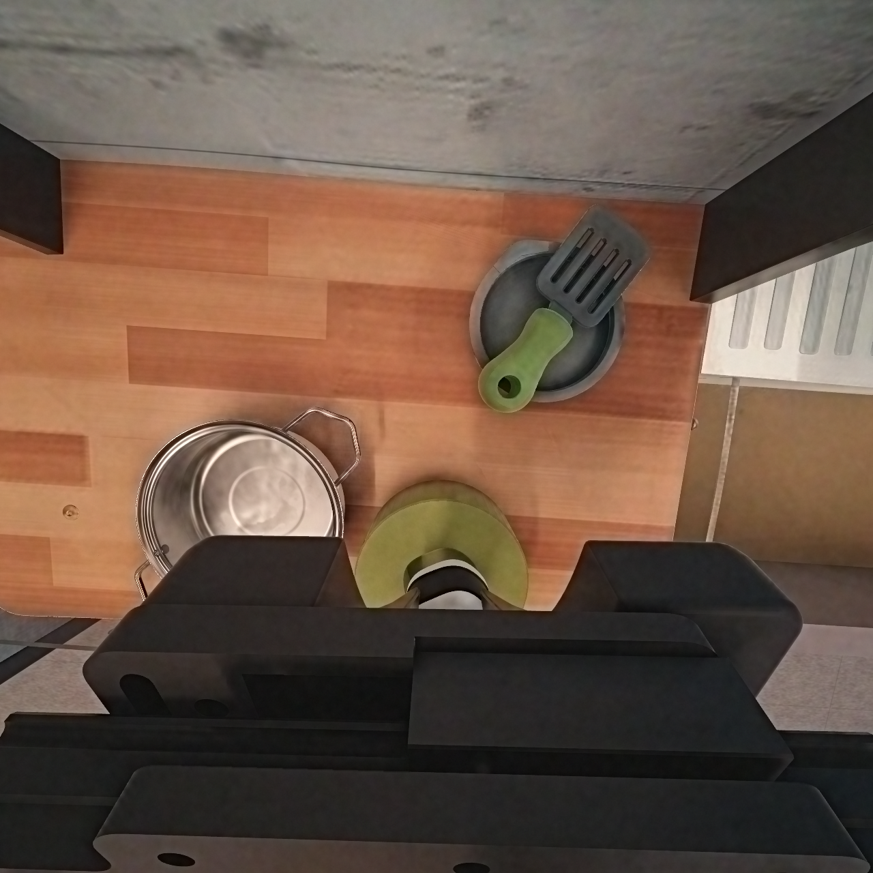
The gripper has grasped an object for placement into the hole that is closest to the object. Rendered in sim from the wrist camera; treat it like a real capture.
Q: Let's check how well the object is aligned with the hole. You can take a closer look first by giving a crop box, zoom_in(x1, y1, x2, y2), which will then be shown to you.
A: zoom_in(370, 490, 520, 640)
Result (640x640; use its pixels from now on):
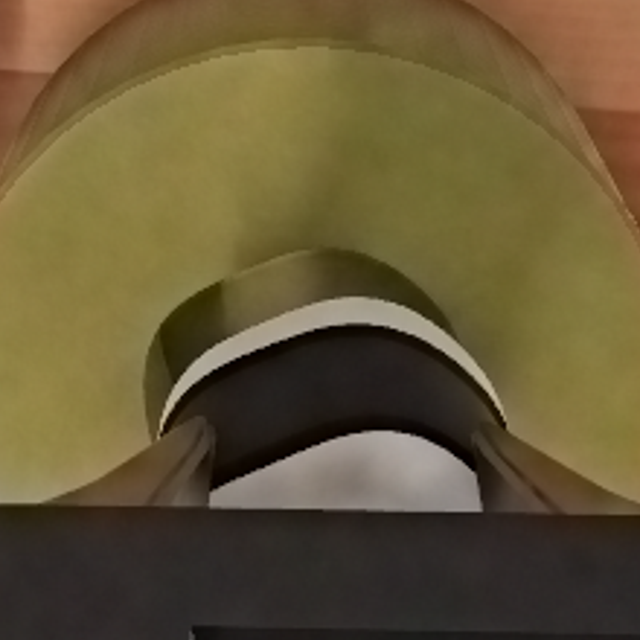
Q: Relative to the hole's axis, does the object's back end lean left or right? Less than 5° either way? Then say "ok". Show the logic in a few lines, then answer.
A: Leading end at (332, 449)
10 mm back along its center line: (335, 507)
If it were straight, that would be at (335, 507)
The difference has a component of 0.3 px left
At about 10.48 px/mm, that's 0.3 / 10.48 = 0.0 mm
Its back end leans asin(0.0 / 10) = 0° that way
Final answer: ok
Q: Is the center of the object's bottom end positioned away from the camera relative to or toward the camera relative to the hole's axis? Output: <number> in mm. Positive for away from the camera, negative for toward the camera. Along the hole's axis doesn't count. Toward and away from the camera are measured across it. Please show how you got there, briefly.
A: Leading end at (332, 449), hole at (305, 401)
Gap along the axis ≈ 14.2 mm
Pushed straight in, it lands at (328, 377)
Its miss has a component of 23.1 px toward the camera
Scale that way ≈ 8.48 px/mm
Offset = 23.1 / 8.48 = 2.7 mm
Final answer: -2.7
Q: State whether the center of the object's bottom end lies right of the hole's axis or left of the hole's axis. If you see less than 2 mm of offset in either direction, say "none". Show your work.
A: Leading end at (332, 449), hole at (305, 401)
Gap along the axis ≈ 14.2 mm
Pushed straight in, it lands at (328, 377)
Its miss has a component of 23.6 px right
Scale that way ≈ 9.05 px/mm
Offset = 23.6 / 9.05 = 2.6 mm
Final answer: Right
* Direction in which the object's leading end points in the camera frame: [0.00, -0.13, 0.99]
